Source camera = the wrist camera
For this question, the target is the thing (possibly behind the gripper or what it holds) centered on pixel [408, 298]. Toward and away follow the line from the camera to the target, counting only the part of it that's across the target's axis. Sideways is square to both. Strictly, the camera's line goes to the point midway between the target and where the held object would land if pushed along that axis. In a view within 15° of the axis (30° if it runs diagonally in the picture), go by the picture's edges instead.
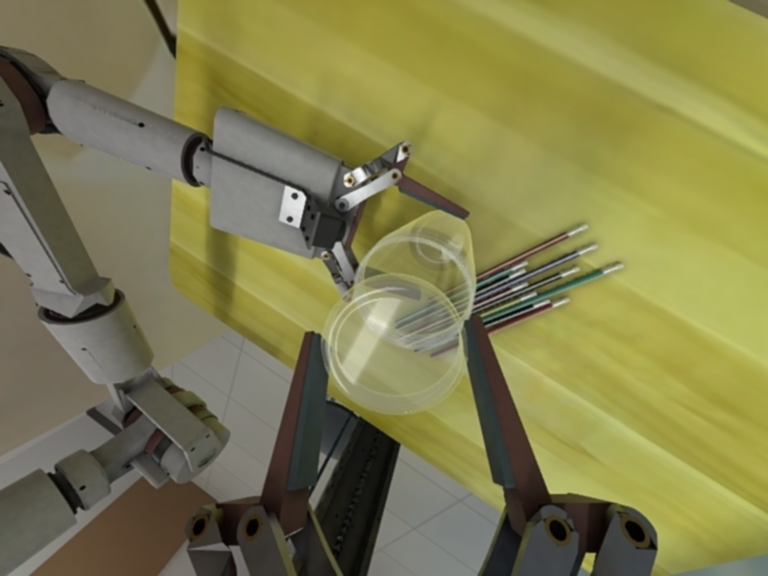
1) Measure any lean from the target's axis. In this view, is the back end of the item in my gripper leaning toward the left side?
No
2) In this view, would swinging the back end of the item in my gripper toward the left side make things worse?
No
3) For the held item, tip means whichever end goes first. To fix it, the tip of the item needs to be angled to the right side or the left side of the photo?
It needs to be angled to the right side.
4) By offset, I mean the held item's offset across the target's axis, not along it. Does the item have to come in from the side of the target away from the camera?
Yes
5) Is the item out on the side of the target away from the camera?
Yes
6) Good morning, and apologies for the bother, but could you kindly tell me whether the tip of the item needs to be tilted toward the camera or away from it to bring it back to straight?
Toward
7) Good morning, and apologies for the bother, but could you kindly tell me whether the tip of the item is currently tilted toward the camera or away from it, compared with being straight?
Away
